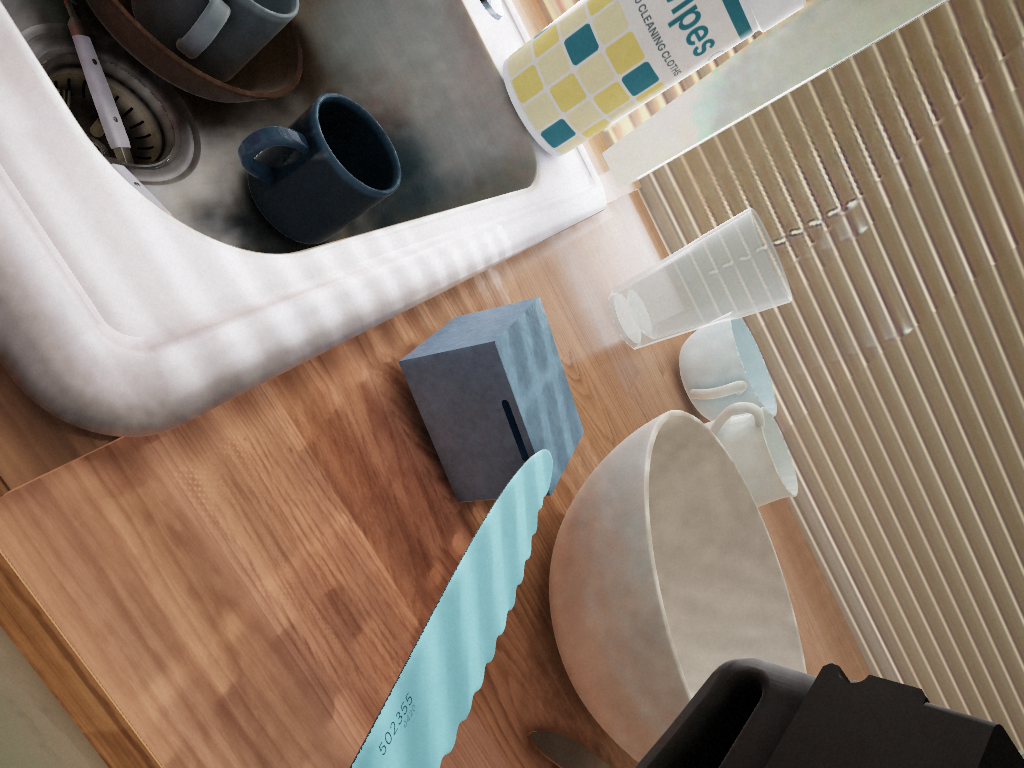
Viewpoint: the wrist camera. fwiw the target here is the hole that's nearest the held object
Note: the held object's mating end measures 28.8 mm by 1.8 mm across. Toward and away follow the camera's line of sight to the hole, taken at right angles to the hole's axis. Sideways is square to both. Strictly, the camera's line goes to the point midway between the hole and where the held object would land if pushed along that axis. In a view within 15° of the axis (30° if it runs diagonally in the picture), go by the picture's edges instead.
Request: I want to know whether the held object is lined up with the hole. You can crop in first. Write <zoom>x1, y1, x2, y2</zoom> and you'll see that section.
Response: <zoom>410, 340, 700, 630</zoom>
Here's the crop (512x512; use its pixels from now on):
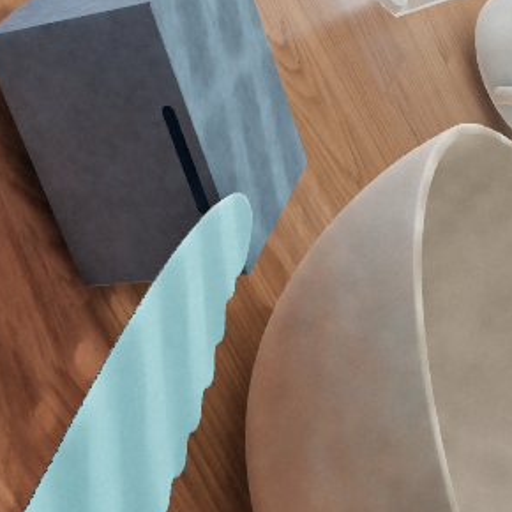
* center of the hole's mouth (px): (186, 161)
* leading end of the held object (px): (248, 205)
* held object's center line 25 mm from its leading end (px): (215, 268)
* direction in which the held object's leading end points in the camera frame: [0.35, -0.45, 0.82]
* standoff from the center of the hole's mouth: 3.3 mm
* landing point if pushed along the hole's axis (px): (252, 198)
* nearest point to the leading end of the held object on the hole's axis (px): (181, 167)

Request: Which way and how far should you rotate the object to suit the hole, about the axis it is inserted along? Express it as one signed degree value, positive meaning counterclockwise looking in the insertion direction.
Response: +6°

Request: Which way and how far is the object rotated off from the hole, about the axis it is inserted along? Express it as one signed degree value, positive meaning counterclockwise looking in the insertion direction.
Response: -6°

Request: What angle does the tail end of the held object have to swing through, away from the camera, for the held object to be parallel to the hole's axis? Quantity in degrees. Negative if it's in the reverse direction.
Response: -1

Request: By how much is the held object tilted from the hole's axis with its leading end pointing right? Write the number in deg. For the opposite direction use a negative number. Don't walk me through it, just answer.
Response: -1

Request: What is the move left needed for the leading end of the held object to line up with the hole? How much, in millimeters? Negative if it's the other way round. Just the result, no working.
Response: 18.2

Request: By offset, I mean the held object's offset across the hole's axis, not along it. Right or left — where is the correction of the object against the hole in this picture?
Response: Left
